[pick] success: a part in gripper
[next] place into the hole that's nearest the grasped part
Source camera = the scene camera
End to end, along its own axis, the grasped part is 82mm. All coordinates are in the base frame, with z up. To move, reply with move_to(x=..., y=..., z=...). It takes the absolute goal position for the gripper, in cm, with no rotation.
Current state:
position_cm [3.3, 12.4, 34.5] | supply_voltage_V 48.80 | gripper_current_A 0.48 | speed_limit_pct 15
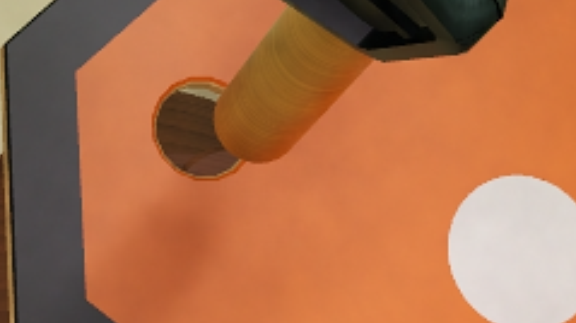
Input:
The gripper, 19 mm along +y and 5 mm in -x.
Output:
move_to(x=2.8, y=14.3, z=34.5)
